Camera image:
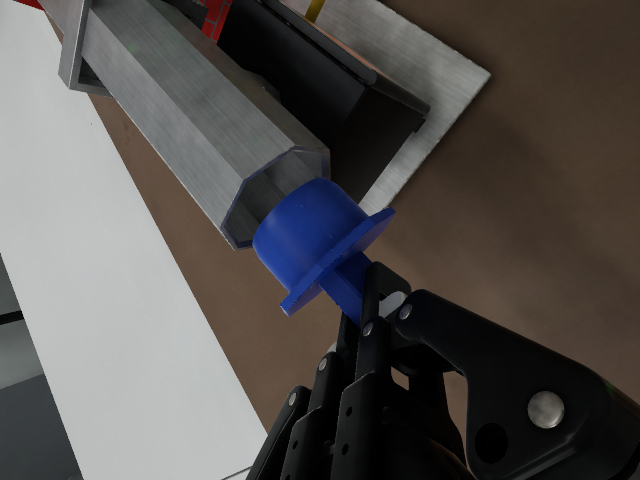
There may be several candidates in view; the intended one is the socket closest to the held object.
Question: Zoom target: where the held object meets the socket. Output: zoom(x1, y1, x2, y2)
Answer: zoom(150, 50, 400, 300)
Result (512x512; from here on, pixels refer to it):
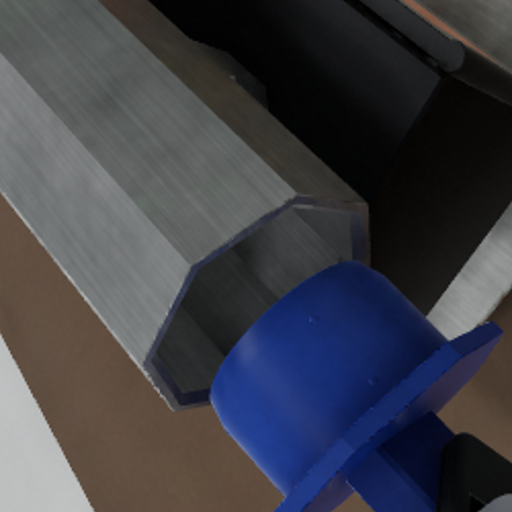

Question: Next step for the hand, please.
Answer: Tilt the held object's rear end 9° toward the viewer, pivoting on its leading end. Move the held object 6.0 mm toward the viewer. Then guide it straight in.

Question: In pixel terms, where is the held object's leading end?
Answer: [289, 336]

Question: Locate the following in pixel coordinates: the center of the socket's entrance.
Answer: [269, 311]

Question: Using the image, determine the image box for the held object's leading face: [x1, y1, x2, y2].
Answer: [208, 258, 364, 408]

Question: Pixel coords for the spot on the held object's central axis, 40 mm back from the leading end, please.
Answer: [413, 467]

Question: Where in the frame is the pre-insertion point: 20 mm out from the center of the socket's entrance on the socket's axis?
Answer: [326, 374]

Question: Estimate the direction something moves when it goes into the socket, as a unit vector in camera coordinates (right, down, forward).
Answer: [-0.64, -0.69, 0.34]

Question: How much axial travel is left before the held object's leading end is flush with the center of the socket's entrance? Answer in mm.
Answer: 4.8 mm

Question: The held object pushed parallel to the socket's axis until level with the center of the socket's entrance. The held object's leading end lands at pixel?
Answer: [276, 322]

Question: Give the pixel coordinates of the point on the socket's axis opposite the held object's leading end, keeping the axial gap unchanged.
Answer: [282, 326]

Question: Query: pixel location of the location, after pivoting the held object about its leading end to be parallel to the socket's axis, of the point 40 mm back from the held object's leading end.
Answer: [409, 466]
